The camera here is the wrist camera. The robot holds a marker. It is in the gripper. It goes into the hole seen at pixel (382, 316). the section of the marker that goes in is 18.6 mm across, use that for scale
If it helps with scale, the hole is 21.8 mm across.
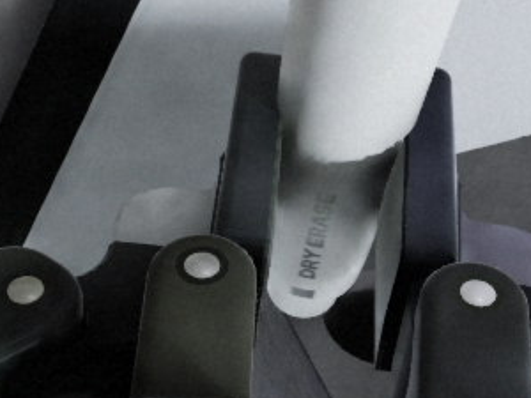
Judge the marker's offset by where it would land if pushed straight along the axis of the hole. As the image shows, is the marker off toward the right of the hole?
No
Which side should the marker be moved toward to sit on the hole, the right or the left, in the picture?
right
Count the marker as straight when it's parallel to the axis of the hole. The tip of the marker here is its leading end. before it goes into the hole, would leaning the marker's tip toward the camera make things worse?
no
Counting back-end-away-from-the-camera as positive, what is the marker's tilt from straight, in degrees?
-17 degrees
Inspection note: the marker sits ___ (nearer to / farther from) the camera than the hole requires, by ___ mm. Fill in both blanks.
Farther from, 1 mm
